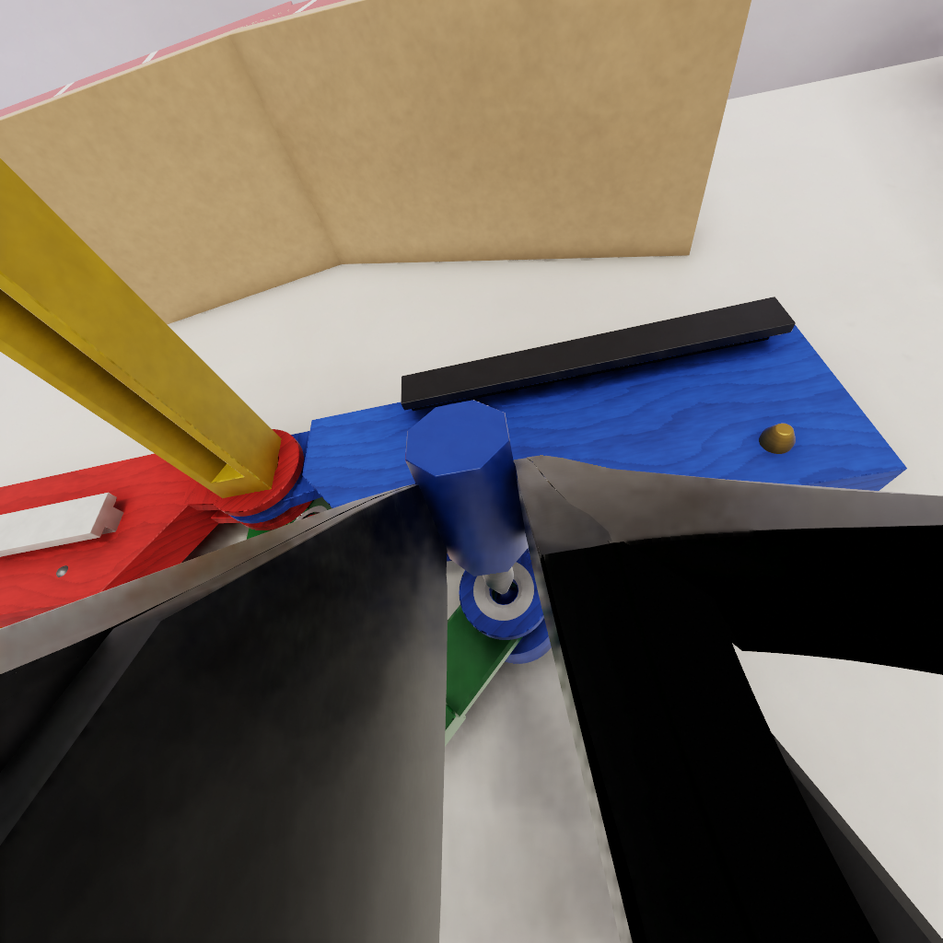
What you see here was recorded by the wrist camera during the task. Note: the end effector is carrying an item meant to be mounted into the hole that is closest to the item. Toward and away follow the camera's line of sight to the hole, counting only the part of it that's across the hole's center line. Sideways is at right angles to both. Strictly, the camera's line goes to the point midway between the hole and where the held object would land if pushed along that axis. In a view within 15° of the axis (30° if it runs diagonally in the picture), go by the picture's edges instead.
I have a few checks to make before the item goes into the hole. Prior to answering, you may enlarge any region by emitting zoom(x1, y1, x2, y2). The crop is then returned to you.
zoom(420, 510, 580, 670)
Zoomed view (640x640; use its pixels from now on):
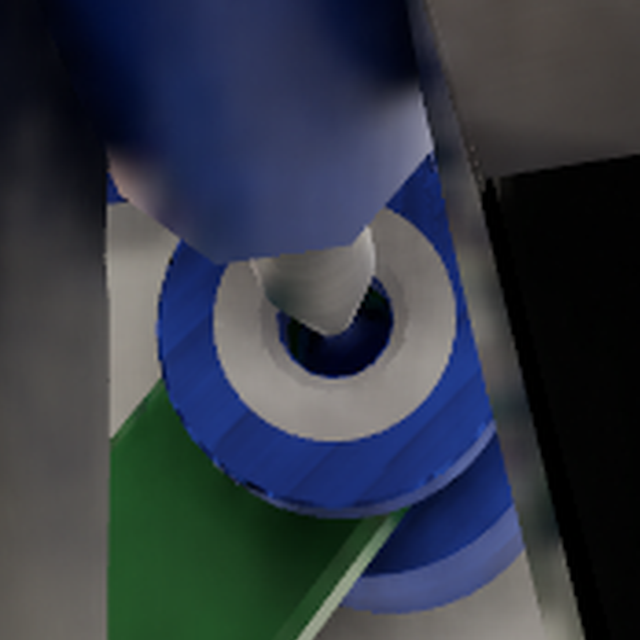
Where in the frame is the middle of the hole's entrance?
(332, 314)
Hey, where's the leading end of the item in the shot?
(332, 318)
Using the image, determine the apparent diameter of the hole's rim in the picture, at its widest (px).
132
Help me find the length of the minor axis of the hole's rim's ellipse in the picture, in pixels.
128
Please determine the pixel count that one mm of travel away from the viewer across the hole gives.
15.1
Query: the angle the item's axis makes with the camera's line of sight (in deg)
27
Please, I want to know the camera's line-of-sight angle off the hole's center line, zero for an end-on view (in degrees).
18
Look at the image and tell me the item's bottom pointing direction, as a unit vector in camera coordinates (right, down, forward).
[0.19, 0.66, 0.72]
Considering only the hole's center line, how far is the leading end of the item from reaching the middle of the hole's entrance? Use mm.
6.8 mm
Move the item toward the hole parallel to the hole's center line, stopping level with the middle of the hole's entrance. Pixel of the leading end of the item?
(346, 347)
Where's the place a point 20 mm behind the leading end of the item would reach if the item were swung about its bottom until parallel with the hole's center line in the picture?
(278, 207)
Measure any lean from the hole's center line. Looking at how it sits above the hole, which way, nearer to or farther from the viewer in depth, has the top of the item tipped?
Away from the viewer
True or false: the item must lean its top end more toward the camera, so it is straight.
True
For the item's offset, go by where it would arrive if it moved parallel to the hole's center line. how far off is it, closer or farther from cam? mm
closer, 2.3 mm
